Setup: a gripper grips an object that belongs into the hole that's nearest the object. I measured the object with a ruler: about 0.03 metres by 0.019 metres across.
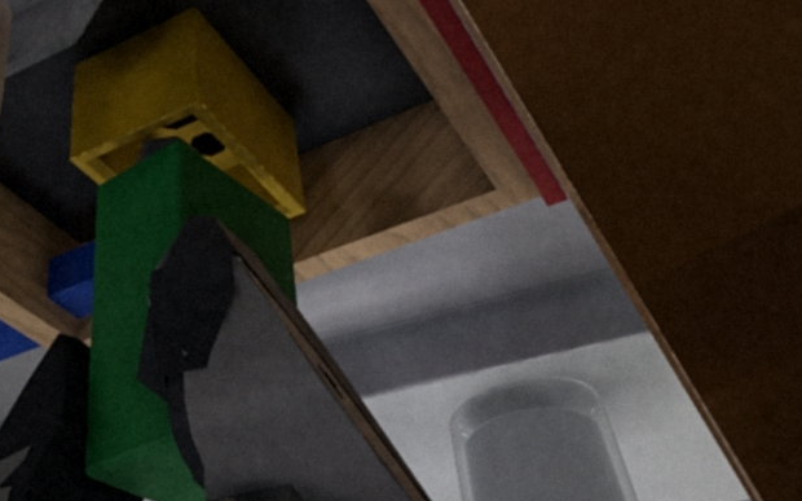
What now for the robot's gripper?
Roll the object 9° clockwise, as seen from its tail end. Move the object 9.7 mm away from the viewer. Then slide it straight in.
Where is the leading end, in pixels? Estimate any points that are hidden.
(188, 167)
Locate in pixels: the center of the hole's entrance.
(192, 187)
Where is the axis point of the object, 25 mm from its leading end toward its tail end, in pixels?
(192, 292)
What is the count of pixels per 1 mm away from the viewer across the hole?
3.3
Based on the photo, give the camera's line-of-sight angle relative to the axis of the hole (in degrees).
53
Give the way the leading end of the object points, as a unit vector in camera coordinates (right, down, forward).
[-0.03, -0.77, 0.64]
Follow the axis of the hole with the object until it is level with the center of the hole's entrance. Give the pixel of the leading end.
(188, 154)
